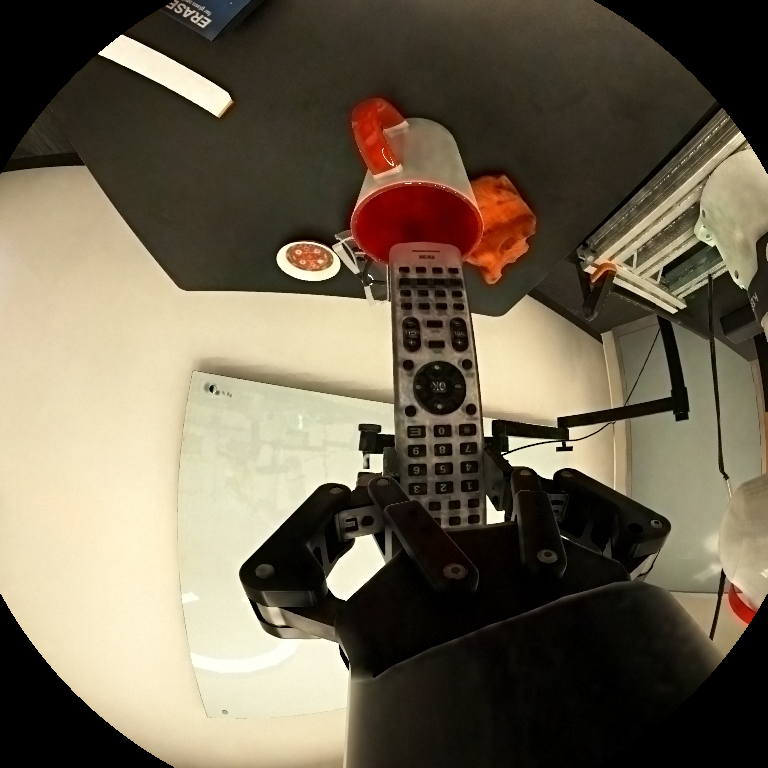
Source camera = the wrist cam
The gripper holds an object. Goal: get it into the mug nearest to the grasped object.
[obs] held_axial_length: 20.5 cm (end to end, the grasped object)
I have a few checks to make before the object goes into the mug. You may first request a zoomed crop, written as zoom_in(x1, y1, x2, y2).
zoom_in(220, 120, 590, 490)
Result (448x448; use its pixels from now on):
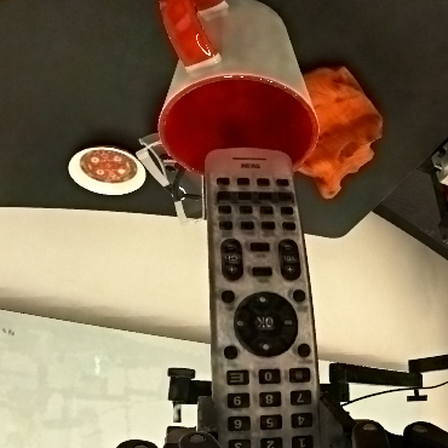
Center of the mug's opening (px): [238, 137]
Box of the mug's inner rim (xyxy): [163, 79, 313, 179]
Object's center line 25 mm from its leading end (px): [250, 189]
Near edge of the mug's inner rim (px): [236, 79]
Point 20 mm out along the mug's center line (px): [238, 163]
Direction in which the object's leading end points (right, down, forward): [-0.02, -0.97, 0.25]
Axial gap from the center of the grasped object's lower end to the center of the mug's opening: 6 mm
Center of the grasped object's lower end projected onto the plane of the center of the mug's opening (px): [245, 146]

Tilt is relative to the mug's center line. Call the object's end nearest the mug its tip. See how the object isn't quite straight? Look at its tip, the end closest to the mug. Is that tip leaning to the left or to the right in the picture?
Left

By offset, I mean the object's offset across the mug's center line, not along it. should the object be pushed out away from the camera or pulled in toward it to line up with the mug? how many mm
pulled in toward the camera, 9 mm

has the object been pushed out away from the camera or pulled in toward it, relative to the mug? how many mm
pushed out away from the camera, 9 mm
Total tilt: 4°
